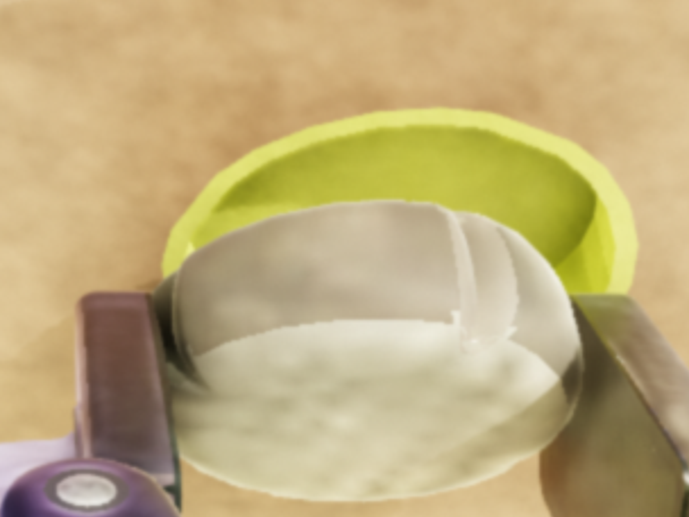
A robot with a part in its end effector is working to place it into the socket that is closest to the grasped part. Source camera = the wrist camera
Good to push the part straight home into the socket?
Not yet. Tilt the part's tail end 12° towards the camera, pivoting on its leading end. Shift the part 5.1 mm right and 3.2 mm away from the camera. Then slide it straight in.

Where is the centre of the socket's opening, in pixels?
[395, 272]

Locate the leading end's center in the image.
[344, 290]

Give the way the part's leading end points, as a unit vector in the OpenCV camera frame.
[0.00, -0.82, 0.58]

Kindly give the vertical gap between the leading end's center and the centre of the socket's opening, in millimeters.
5.2 mm

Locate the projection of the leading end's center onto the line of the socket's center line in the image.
[400, 309]

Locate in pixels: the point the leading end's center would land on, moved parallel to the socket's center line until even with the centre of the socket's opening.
[341, 254]
